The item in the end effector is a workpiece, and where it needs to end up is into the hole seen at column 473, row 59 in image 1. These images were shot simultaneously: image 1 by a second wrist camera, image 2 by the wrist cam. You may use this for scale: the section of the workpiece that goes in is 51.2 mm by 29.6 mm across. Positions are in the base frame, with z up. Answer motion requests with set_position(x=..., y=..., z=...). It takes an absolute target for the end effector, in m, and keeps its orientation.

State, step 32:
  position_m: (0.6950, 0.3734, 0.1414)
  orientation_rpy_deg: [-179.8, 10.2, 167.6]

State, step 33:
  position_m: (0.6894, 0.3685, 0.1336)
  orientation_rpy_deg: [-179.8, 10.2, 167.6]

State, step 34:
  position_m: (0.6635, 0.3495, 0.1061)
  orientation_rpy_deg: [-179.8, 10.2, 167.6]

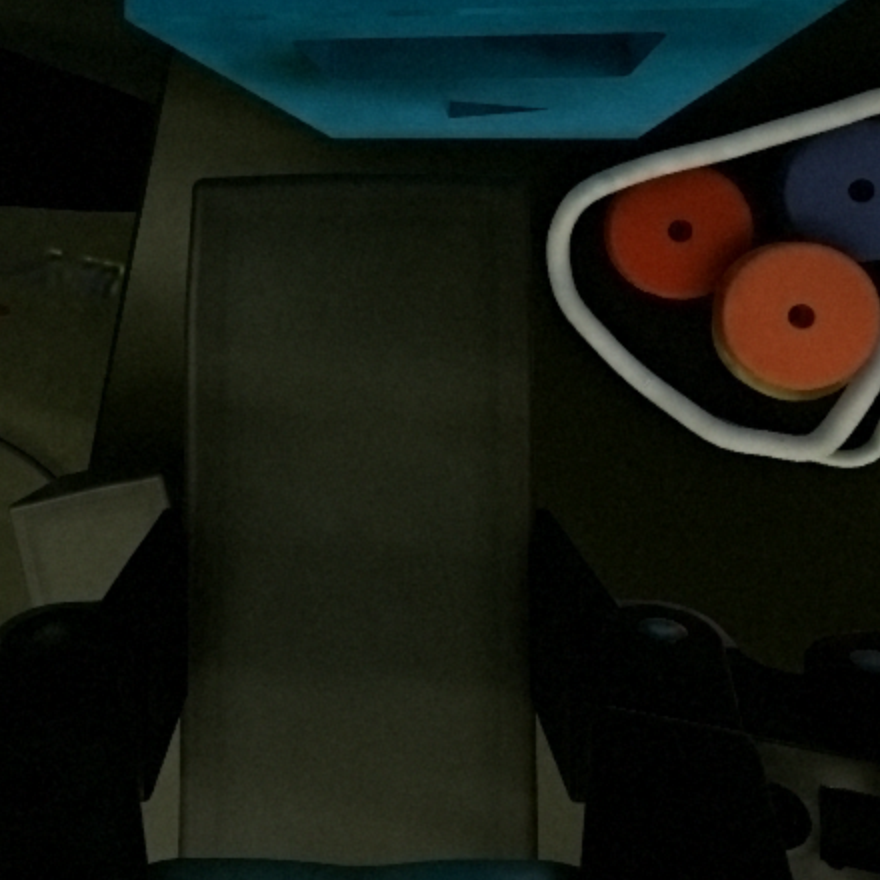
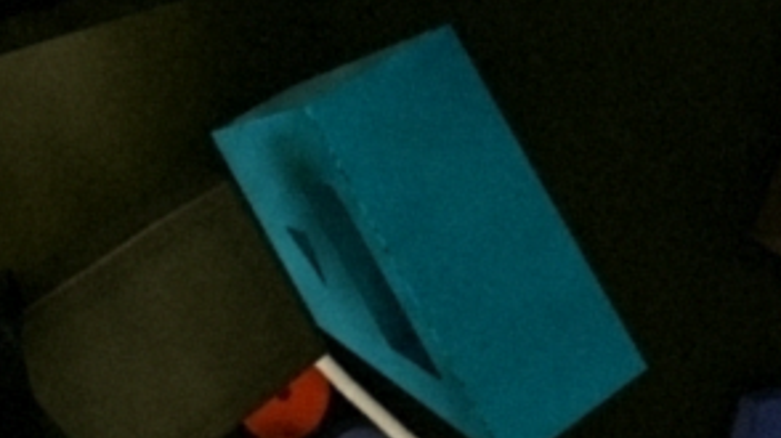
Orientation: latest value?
[-179.8, 10.2, 167.6]
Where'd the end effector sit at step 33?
(0.6894, 0.3685, 0.1336)
